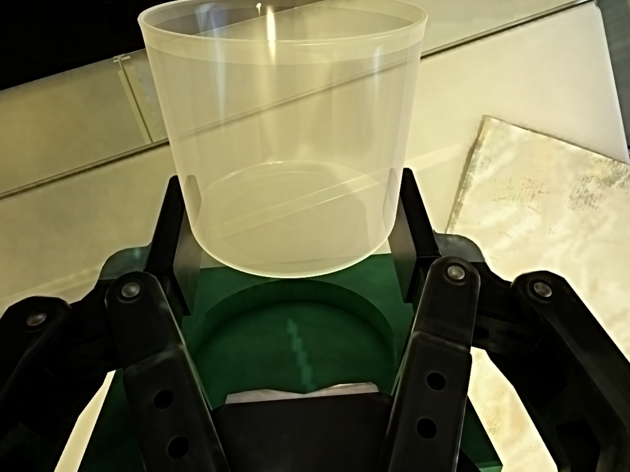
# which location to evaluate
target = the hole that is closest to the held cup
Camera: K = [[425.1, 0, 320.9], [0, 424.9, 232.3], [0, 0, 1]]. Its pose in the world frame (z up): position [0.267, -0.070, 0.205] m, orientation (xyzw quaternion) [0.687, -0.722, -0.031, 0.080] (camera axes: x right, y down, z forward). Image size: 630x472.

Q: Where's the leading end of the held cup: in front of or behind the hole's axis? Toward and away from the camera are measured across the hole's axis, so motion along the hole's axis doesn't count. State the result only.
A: Behind
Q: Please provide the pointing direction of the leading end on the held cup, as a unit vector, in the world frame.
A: [-0.89, 0.01, -0.46]
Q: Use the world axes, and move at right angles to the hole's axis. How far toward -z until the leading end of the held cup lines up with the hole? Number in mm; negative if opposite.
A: -15.6
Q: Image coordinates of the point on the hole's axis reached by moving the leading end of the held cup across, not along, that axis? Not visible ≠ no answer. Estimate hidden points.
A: (283, 245)
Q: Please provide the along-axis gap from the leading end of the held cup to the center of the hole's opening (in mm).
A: 36.4 mm
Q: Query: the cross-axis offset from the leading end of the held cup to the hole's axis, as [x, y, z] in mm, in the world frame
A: [-6.0, 3.6, 15.6]
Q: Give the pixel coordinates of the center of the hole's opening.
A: (290, 342)
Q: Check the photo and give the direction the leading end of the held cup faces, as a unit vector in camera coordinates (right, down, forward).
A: [0.00, 0.81, 0.59]
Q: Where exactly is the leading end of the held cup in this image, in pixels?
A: (294, 216)
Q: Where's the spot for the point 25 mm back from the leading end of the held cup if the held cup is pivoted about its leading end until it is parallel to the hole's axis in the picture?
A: (290, 138)
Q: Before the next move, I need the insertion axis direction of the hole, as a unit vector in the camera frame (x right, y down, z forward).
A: [0.01, 0.87, 0.50]
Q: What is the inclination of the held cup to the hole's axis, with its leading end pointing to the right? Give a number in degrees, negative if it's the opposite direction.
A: 0
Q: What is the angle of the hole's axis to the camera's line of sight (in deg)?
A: 46°
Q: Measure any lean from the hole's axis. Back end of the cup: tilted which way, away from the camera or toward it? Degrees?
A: Toward the camera, 6°
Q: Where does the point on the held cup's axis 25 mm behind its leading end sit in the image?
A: (291, 141)
